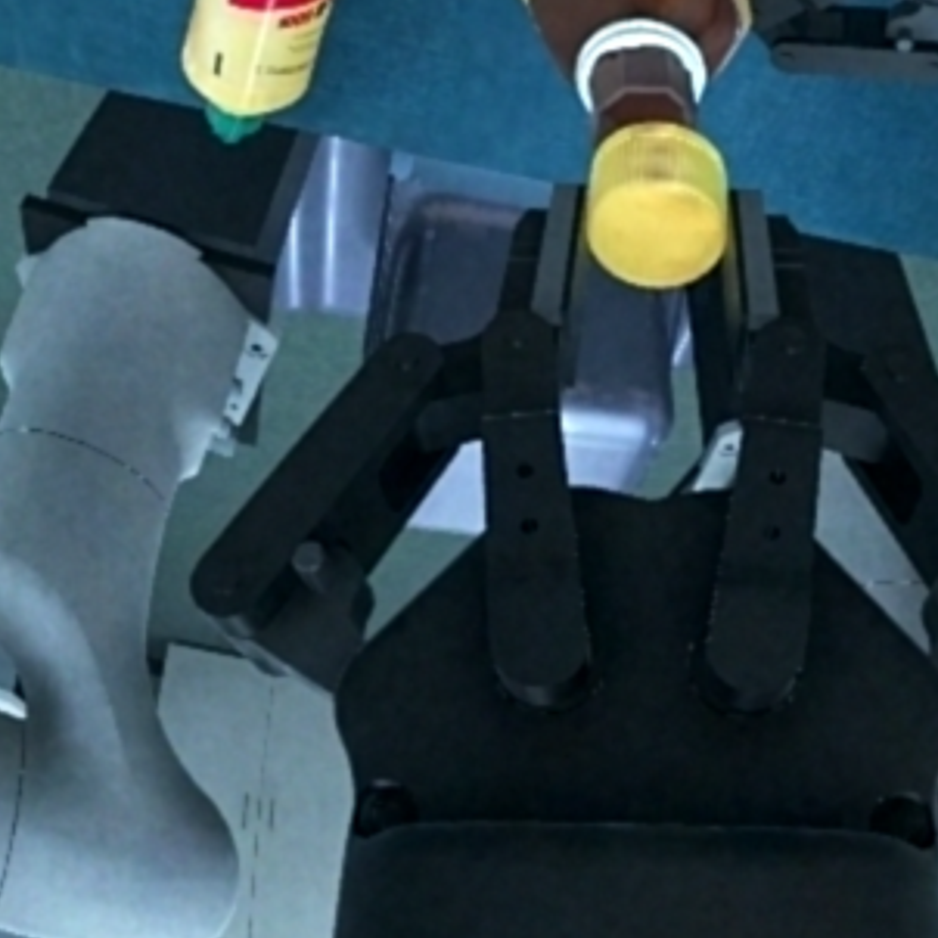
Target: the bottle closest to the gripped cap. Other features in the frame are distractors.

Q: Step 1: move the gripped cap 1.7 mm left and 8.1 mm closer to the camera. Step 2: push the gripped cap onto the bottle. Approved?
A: Not yet. Tilt the gripped cap's tail end 5° right, pivoting on its leading end. Then make that move, and guide it straight on.
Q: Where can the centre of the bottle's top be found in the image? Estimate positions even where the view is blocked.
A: [644, 129]
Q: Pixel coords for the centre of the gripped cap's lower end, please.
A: [656, 177]
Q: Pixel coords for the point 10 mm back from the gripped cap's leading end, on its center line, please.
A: [655, 208]
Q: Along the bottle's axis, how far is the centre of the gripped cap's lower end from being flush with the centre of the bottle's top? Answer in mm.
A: 6.9 mm
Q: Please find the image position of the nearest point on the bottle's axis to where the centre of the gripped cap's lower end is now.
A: [645, 149]
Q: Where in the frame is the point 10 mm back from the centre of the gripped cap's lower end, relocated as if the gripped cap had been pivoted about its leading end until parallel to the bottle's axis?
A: [659, 209]
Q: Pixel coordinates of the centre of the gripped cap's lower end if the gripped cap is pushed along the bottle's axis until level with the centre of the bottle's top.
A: [654, 157]
